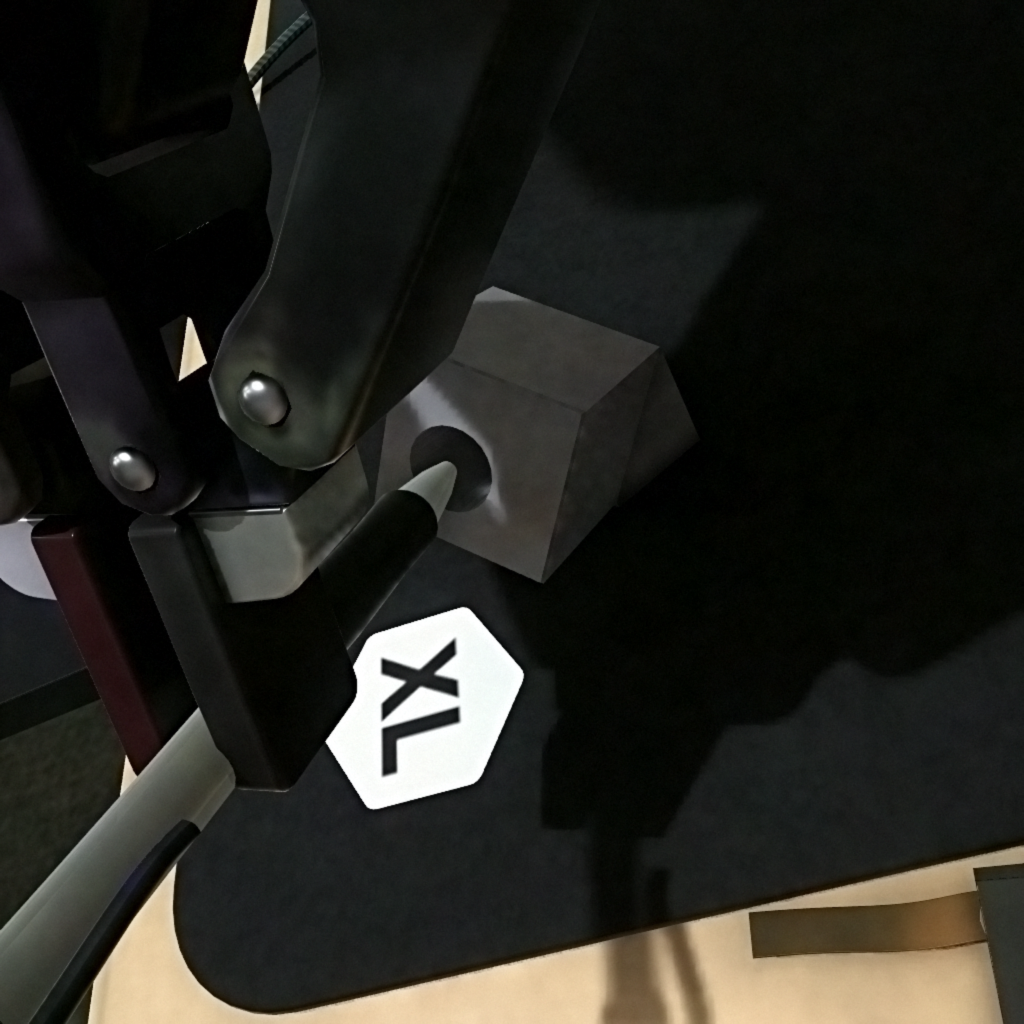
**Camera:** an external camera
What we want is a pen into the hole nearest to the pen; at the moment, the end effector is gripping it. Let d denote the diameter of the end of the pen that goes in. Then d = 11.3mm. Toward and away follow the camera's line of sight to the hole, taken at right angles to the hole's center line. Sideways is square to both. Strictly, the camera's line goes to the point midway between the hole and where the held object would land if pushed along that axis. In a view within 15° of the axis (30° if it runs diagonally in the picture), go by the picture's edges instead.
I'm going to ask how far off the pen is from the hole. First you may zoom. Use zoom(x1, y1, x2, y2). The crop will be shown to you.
zoom(300, 330, 530, 560)
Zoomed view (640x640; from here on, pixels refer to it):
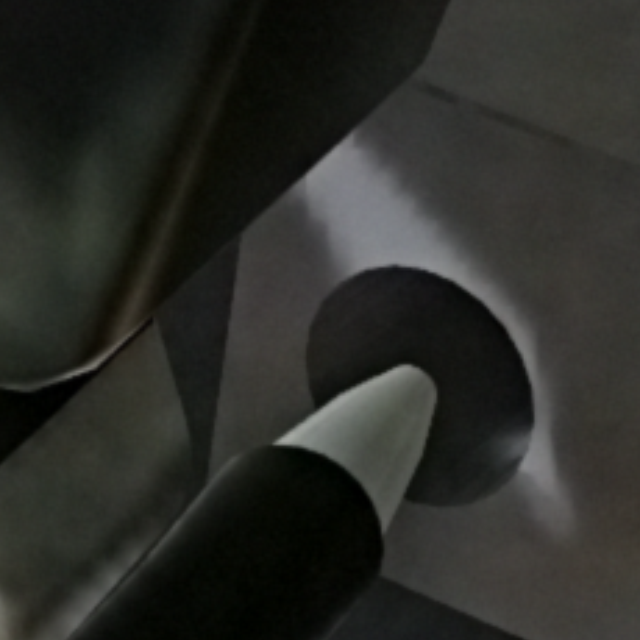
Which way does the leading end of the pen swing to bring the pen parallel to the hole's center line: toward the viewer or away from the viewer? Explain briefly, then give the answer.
Leading end at x=411, y=390
30 mm back along its center line: x=207, y=634
If it were straight, that would be at x=153, y=592
The difference has a component of 12.7 px toward the viewer
At about 12.97 px/mm, that's 12.7 / 12.97 = 1.0 mm
Its rear end leans asin(1.0 / 30) = 2° that way, so its leading end points away from the viewer
Answer: toward
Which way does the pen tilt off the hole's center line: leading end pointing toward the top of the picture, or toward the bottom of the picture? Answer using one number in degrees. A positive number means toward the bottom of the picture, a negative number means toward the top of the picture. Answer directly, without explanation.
-7
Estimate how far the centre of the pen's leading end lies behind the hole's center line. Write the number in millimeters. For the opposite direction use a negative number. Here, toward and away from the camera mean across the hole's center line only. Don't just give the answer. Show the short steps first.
Leading end at x=411, y=390, hole at x=418, y=388
Gap along the axis ≈ 1.0 mm
Pushed straight in, it lands at x=418, y=384
Its miss has a component of 2.7 px toward the viewer
Scale that way ≈ 12.32 px/mm
Offset = 2.7 / 12.32 = 0.2 mm
Answer: -0.2
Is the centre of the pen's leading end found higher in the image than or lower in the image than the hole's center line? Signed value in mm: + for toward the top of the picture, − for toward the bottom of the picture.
0.2
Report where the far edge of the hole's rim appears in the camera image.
x=338, y=450
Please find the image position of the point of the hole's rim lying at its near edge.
x=501, y=322
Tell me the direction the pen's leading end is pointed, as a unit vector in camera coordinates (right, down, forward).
[0.33, -0.49, 0.81]
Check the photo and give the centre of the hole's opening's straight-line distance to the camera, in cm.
20.0 cm
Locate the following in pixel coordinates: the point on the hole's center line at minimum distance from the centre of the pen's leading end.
x=410, y=394
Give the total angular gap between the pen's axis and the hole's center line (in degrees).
7
